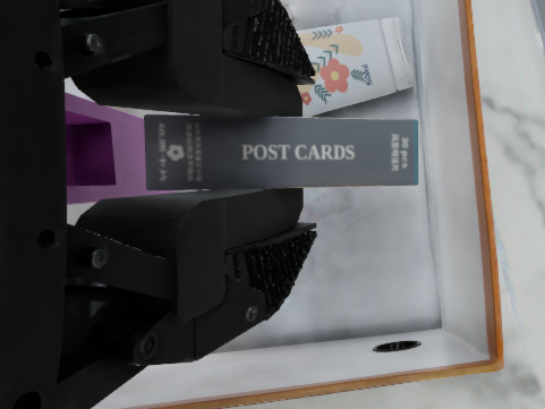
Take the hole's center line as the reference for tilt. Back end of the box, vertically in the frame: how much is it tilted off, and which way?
4°, down
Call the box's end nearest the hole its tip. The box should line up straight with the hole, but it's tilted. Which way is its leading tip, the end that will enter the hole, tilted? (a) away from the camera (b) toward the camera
b
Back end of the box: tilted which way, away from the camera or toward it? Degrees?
Away from the camera, 8°
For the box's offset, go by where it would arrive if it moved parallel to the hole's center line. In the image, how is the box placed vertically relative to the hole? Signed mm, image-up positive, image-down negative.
-3 mm
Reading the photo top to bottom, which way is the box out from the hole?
Toward the bottom
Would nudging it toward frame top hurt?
No
